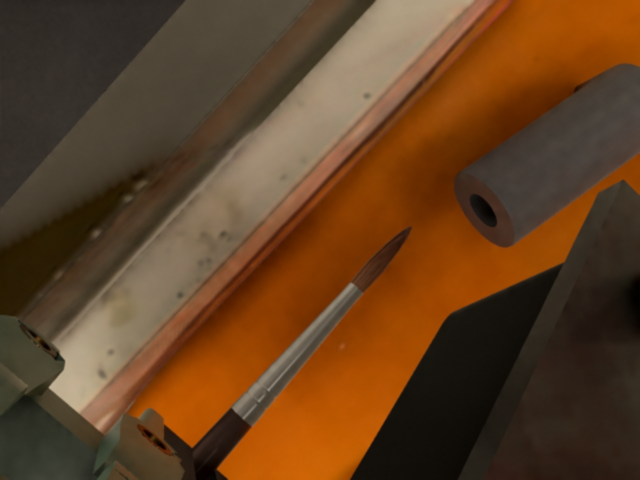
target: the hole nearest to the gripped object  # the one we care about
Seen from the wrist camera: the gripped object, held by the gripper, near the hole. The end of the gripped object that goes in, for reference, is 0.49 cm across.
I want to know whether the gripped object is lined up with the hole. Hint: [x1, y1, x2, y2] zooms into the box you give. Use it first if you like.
[250, 140, 540, 430]
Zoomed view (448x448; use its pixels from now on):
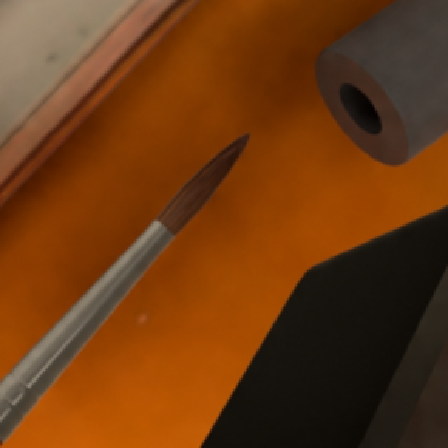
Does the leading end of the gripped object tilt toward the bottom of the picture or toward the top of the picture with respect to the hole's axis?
up
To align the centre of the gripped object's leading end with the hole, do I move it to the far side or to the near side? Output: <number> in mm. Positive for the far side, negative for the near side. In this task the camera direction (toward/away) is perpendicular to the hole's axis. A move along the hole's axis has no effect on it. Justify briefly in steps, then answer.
Leading end at (248, 134), hole at (360, 109)
Gap along the axis ≈ 16.1 mm
Pushed straight in, it lands at (334, 74)
Its miss has a component of 0.9 px to the far side
Scale that way ≈ 2.84 px/mm
Offset = 0.9 / 2.84 = 0.3 mm
Final answer: -0.3
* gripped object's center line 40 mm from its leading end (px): (62, 343)
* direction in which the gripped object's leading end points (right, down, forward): [0.67, -0.72, 0.18]
